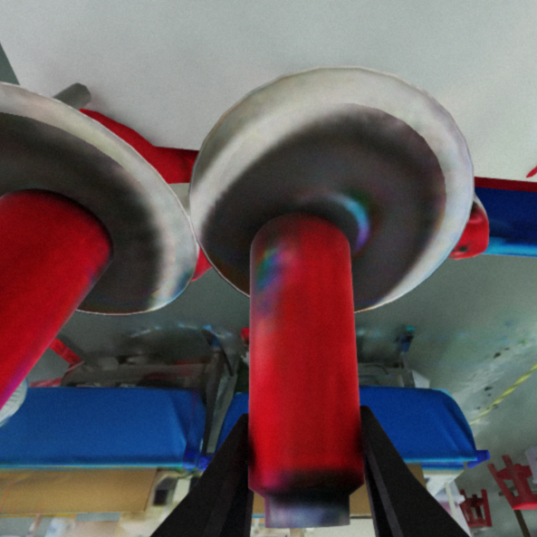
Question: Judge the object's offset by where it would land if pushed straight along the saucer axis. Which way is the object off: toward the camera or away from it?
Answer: Away from the camera, 5.1 mm.

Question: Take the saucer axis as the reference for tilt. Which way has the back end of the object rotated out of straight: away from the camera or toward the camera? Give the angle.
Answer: Away from the camera, 10°

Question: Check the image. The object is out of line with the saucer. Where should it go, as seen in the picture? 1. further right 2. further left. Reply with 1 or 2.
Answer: 1
